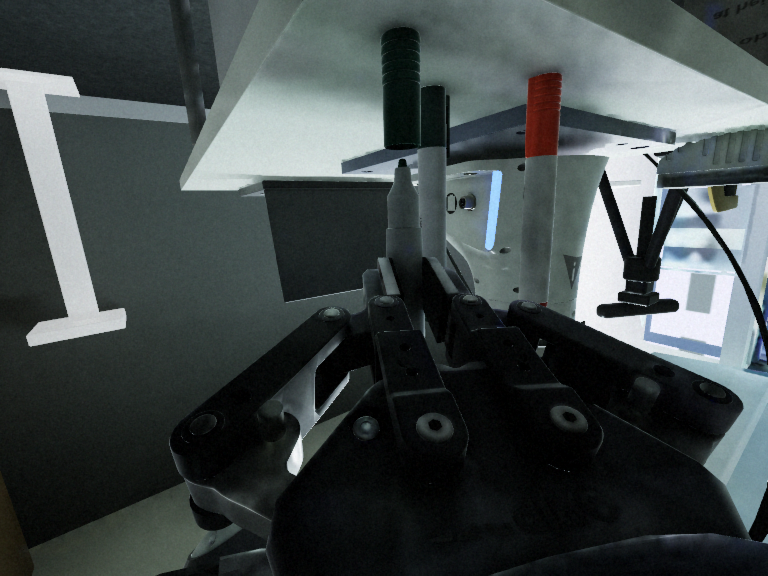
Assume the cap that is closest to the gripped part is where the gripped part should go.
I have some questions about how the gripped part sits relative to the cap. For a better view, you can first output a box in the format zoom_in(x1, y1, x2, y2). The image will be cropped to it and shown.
zoom_in(350, 120, 450, 220)
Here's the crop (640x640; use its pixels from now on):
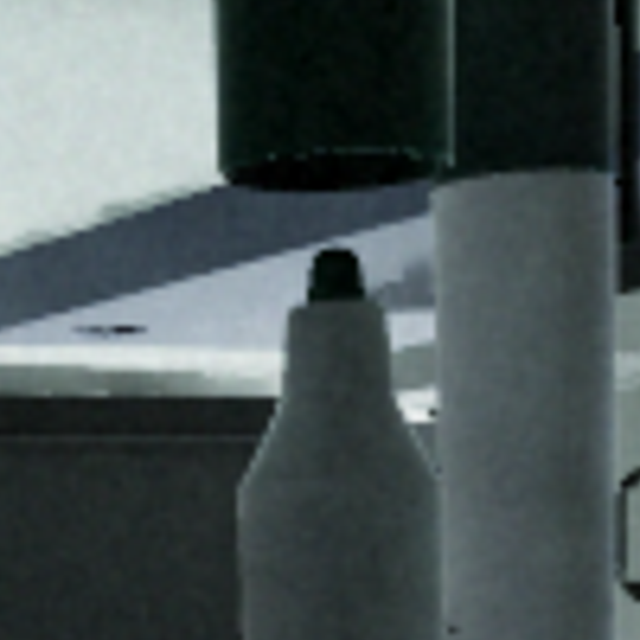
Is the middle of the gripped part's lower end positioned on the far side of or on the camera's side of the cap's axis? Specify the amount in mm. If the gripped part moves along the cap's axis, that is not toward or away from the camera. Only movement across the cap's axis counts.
Hard to tell from this view: somewhere between 6.0 mm to the camera's side and 5.0 mm to the far side. I'd look again from closer, or from another side.
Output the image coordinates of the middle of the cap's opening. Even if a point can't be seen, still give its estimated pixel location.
(335, 170)
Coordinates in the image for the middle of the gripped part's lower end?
(334, 247)
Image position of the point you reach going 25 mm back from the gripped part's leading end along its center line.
(344, 619)
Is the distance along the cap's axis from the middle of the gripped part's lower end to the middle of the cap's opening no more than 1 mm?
no
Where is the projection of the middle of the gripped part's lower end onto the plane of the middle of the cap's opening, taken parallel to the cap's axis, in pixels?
(331, 171)
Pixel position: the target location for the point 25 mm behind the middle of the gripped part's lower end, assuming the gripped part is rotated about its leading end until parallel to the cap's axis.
(348, 619)
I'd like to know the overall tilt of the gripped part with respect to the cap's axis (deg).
4.2°
